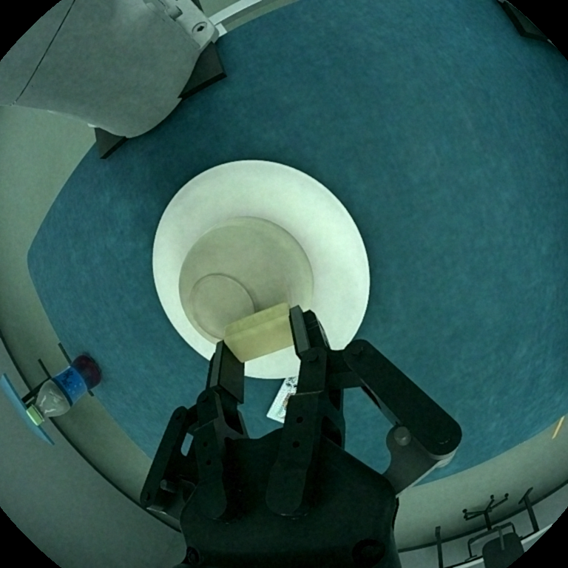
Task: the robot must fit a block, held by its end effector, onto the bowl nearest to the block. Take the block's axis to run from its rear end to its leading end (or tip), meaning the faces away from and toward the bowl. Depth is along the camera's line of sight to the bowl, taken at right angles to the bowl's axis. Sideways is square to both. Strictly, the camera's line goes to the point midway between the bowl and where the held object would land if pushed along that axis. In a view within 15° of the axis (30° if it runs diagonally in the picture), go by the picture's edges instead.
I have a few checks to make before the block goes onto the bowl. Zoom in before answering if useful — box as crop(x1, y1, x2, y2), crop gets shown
crop(190, 210, 440, 460)
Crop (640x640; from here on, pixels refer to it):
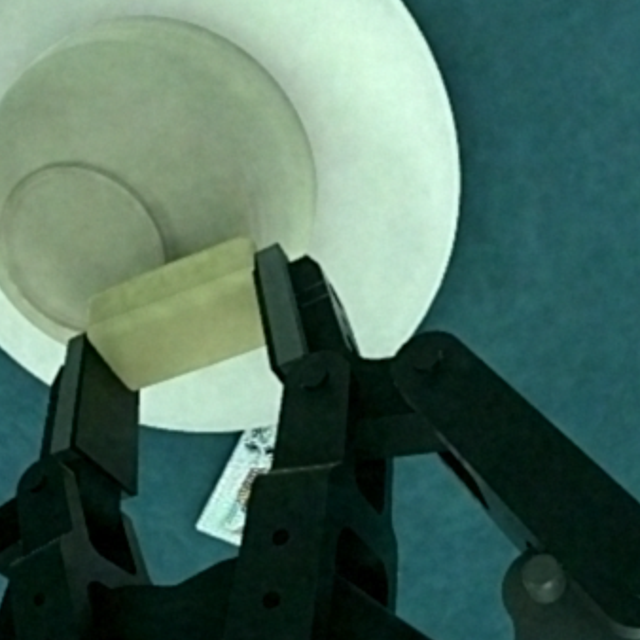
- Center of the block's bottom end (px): [184, 294]
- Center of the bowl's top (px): [78, 254]
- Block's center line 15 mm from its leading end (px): [189, 339]
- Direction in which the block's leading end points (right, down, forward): [-0.13, -0.56, 0.82]
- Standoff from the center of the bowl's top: 7.4 mm
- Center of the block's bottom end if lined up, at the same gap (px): [66, 266]
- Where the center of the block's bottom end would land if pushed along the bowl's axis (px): [192, 280]
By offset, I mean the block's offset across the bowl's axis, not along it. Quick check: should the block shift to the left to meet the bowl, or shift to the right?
It should shift to the left.
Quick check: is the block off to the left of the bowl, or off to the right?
It's off to the right.
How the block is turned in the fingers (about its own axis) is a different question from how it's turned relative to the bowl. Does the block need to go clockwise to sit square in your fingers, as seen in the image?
No
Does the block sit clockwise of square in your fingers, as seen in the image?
Yes
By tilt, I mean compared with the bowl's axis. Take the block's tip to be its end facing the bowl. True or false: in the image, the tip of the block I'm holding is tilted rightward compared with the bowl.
False
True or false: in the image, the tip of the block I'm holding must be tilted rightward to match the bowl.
True
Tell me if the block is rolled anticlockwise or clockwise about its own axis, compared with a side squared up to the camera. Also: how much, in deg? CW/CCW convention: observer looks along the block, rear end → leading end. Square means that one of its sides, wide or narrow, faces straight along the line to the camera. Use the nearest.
Anticlockwise, 21 degrees
